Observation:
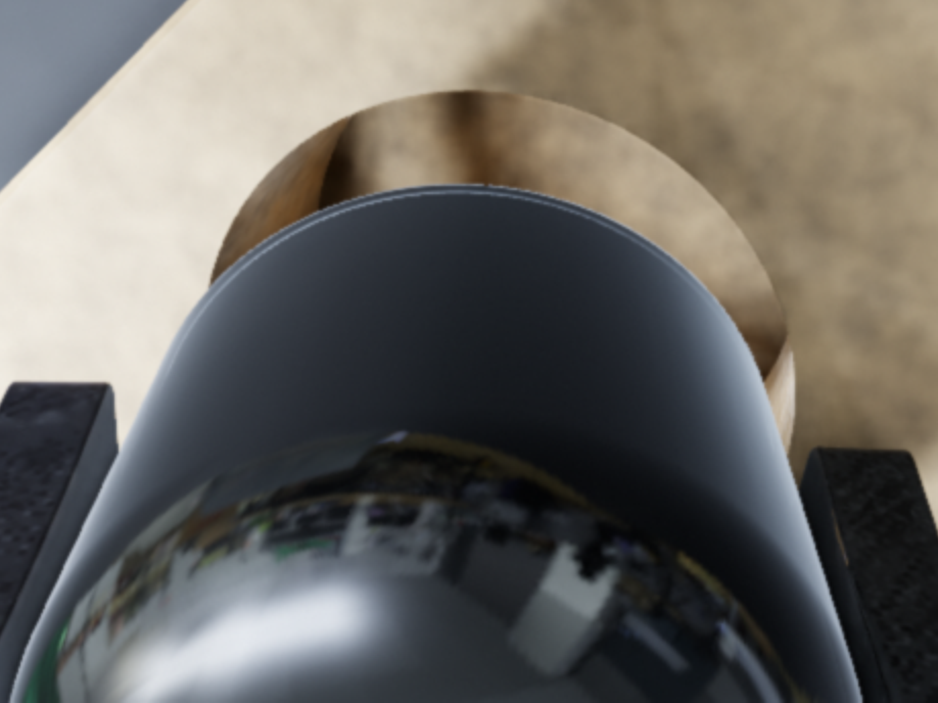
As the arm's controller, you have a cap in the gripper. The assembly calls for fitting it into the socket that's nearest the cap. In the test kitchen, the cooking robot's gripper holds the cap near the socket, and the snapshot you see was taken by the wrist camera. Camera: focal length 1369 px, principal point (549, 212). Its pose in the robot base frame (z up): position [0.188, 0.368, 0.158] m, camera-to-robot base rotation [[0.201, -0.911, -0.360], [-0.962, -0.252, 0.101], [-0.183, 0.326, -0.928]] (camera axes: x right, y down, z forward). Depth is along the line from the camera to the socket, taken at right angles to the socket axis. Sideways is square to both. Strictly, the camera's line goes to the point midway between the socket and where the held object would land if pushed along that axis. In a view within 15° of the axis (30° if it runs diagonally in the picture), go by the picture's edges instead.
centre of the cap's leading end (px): (461, 479)
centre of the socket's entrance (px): (488, 384)
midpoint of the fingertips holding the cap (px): (465, 491)
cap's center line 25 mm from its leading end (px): (448, 679)
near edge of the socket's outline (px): (615, 125)
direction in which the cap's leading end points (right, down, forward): [-0.02, -0.36, 0.93]
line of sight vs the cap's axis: 32°

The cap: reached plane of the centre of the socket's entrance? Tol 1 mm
no
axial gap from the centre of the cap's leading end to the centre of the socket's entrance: 11.5 mm
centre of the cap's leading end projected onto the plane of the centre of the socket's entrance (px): (492, 415)

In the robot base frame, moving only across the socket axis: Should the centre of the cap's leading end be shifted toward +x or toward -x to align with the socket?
+x

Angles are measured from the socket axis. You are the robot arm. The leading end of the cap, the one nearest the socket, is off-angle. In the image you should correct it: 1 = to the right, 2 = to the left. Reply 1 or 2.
1

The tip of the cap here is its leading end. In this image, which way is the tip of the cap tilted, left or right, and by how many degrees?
Left, 11 degrees

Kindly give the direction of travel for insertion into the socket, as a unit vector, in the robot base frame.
[0.00, 0.00, -1.00]

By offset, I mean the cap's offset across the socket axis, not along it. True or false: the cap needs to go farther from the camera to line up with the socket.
False

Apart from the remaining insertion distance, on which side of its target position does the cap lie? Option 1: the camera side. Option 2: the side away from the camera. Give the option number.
2

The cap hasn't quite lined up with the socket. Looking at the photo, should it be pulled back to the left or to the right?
It should be pulled back to the left.

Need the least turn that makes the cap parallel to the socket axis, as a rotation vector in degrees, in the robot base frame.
[-12, -1, 0]

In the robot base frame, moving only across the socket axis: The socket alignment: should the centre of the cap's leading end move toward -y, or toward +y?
+y
